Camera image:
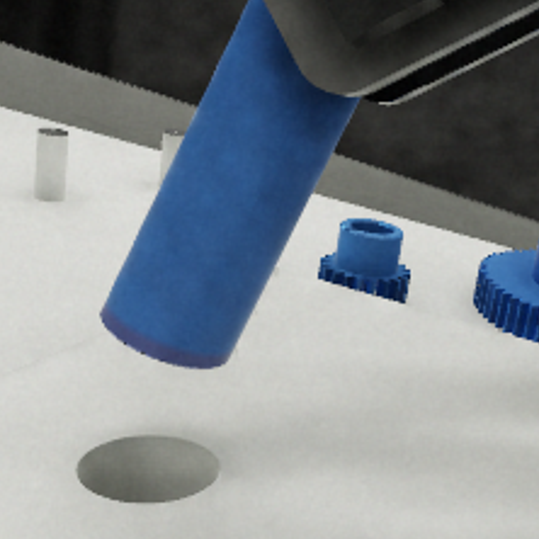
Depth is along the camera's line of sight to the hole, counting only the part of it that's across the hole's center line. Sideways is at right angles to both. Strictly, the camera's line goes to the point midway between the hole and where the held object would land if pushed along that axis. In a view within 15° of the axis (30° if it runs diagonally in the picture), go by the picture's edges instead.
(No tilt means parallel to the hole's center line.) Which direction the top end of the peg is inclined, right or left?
It is inclined to the right.
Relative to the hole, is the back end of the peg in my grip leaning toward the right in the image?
Yes
